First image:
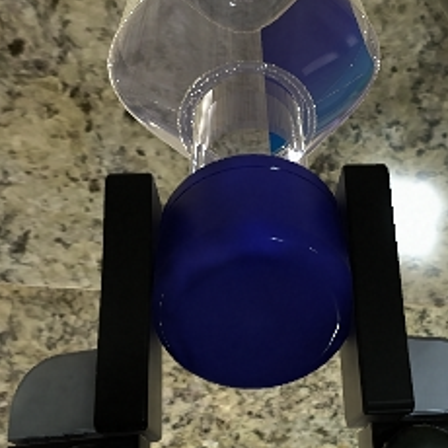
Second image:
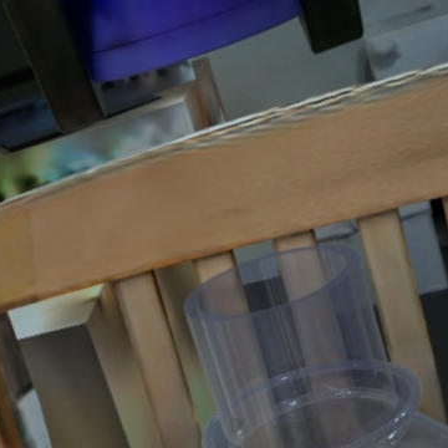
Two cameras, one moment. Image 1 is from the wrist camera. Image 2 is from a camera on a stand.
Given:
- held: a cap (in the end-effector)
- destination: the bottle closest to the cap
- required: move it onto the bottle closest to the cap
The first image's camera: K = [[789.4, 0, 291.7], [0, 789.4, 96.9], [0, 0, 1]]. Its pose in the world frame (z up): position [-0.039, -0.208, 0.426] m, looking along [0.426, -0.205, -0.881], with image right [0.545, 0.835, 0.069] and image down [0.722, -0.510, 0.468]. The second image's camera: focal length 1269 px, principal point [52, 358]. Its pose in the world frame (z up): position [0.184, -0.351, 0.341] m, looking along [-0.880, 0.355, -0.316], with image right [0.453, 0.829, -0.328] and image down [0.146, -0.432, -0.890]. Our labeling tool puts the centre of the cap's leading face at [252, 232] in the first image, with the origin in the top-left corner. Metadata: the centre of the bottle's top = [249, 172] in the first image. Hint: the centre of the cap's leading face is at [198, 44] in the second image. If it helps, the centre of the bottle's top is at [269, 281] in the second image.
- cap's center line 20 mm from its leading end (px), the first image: [255, 311]
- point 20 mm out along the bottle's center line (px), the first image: [251, 229]
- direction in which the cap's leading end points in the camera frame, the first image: [-0.07, -0.43, 0.90]
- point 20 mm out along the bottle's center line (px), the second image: [229, 146]
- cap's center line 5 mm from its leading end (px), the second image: [188, 9]
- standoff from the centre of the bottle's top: 33.0 mm
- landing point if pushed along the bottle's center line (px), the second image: [264, 262]
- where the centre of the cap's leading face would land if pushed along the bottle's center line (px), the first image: [248, 133]

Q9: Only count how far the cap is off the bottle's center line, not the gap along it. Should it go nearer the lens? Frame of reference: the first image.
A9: No

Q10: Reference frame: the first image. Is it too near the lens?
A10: Yes

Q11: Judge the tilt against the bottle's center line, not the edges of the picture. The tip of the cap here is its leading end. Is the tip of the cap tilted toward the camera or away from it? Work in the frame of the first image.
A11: away

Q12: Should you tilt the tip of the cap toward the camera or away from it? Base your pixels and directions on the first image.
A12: toward
